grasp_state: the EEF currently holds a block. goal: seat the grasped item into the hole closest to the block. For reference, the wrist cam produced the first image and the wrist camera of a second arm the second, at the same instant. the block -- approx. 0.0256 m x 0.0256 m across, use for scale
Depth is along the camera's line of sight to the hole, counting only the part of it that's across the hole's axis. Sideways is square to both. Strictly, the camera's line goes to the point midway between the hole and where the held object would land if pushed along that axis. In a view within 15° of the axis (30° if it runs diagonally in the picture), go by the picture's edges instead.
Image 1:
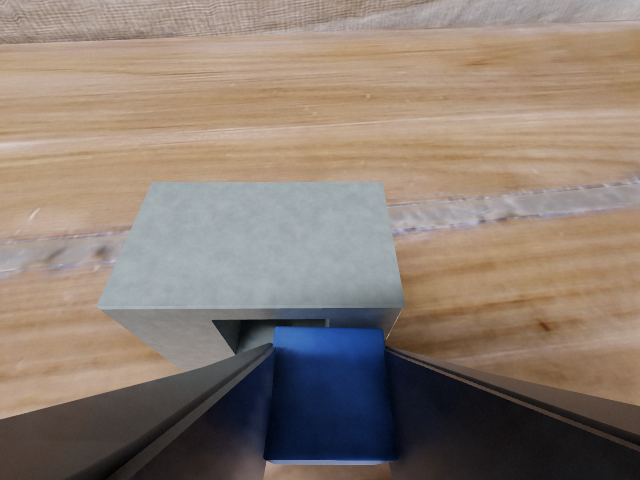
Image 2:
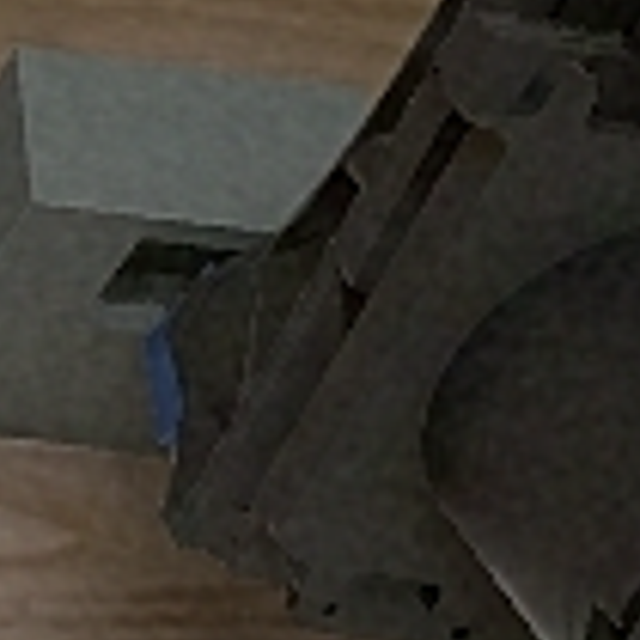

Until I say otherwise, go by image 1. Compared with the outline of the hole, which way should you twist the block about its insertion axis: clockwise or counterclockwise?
Twist it counterclockwise.

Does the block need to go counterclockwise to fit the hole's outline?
Yes

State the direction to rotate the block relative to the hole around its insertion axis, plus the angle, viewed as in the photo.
counterclockwise, 2°

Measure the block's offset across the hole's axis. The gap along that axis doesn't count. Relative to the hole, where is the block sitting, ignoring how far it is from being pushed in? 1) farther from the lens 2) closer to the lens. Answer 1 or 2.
1

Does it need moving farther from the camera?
No.

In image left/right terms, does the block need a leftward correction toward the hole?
Yes
